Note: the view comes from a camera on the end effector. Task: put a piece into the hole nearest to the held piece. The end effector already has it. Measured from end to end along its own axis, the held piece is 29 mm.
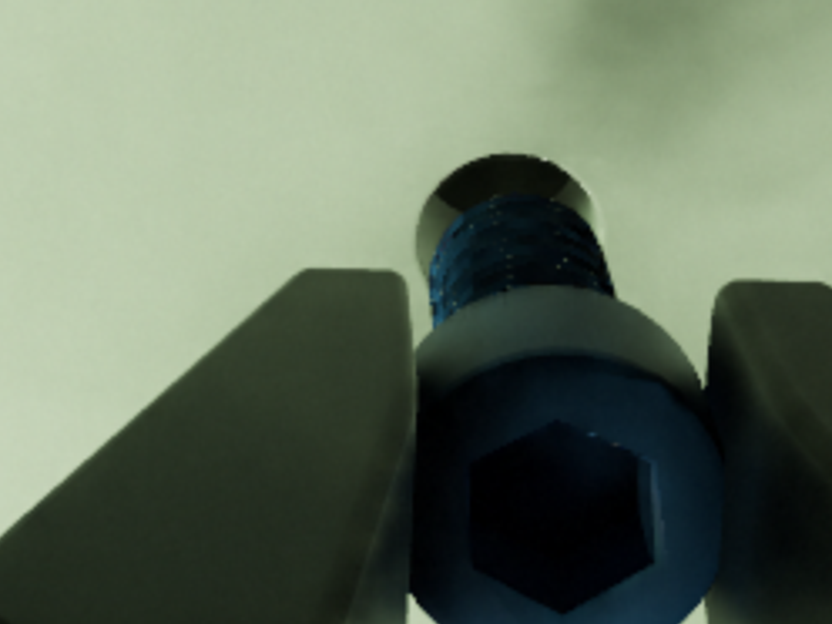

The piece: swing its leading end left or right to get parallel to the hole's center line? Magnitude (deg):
right, 1°

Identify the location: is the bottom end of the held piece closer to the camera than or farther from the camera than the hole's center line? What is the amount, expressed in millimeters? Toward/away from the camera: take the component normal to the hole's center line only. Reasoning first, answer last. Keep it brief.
Leading end at (517, 274), hole at (509, 240)
Gap along the axis ≈ 10.0 mm
Pushed straight in, it lands at (507, 195)
Its miss has a component of 45.6 px closer to the camera
Scale that way ≈ 18.82 px/mm
Offset = 45.6 / 18.82 = 2.4 mm
Answer: closer, 2.4 mm

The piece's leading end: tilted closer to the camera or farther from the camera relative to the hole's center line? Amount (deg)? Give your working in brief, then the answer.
If it were straight, the piece would be seen about 23° from end-on
It's seen about 18° from end-on
Its back end leans 23 - 18 = 5° closer to the camera, so its leading end points farther from the camera
Answer: farther, 5°

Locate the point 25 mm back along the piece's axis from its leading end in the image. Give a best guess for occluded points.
(552, 483)

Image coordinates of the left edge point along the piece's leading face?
(428, 285)

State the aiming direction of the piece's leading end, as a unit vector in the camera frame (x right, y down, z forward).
[0.01, -0.27, 0.96]

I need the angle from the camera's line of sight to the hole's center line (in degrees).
22°

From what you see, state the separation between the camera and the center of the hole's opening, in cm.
14.1 cm

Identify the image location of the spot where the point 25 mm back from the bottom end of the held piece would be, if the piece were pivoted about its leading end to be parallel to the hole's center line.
(549, 534)
